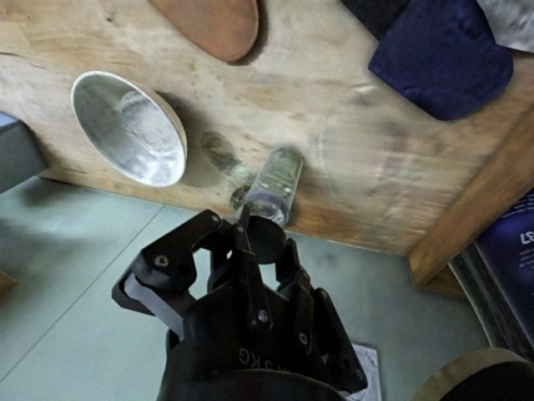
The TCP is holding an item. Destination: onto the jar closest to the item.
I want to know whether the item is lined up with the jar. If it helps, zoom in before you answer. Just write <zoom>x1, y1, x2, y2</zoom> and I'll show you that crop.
<zoom>210, 170, 320, 280</zoom>
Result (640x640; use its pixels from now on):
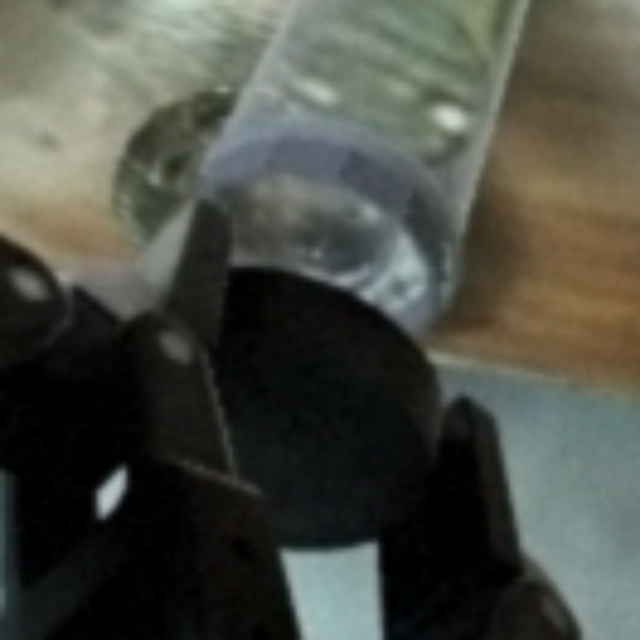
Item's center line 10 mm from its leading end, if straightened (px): (262, 438)
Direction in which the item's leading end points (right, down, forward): [0.21, -0.62, 0.75]

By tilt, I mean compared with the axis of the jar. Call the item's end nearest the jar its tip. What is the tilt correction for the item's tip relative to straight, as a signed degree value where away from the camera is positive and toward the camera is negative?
-4°

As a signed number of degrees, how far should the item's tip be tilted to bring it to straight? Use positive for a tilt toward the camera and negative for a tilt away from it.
+4°

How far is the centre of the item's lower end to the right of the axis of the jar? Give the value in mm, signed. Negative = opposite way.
2.7

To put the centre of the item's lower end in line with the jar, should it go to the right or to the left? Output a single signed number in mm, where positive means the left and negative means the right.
2.7
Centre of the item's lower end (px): (281, 386)
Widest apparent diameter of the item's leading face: 327 px
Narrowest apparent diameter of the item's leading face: 209 px
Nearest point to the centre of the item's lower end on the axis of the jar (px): (269, 366)
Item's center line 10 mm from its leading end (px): (265, 436)
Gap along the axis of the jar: 20.6 mm

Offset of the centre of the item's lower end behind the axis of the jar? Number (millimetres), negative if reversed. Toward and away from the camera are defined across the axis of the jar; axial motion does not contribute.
3.6

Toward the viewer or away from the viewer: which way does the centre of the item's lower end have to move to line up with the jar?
Toward
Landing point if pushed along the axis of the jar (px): (316, 290)
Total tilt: 4 deg
